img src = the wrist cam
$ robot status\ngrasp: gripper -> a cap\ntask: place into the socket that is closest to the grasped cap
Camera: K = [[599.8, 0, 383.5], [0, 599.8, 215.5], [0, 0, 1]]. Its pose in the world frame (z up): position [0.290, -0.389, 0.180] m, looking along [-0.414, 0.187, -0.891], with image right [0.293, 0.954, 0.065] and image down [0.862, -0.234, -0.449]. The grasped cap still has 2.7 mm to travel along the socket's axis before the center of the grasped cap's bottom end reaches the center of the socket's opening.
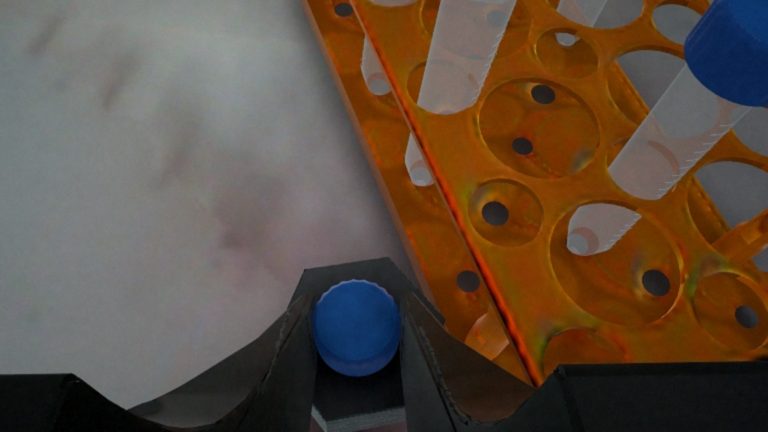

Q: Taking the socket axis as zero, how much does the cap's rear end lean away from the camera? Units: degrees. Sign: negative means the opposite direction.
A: -2
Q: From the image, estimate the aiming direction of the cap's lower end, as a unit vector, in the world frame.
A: [-0.01, 0.06, -1.00]
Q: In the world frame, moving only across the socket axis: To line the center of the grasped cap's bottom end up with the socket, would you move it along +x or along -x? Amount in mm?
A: 0.6 mm -x
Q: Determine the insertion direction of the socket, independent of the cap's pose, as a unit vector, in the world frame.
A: [0.00, 0.00, -1.00]
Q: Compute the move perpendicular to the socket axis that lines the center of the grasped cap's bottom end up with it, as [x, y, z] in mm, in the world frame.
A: [-0.6, 0.7, 0.0]
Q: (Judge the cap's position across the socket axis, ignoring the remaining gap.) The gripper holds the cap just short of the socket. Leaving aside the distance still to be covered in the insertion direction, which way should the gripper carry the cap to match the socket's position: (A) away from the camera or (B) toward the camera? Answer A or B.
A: A
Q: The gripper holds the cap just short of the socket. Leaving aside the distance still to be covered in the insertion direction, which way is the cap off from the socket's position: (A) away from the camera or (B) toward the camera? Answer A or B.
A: B
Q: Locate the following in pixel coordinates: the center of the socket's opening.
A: (359, 333)
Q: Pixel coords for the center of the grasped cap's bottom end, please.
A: (357, 333)
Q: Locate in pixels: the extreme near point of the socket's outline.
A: (355, 376)
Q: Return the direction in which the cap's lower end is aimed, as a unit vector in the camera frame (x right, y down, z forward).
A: [-0.01, 0.43, 0.90]
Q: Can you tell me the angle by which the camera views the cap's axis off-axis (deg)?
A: 14
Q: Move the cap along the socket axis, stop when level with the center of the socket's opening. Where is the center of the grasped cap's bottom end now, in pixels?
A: (357, 336)
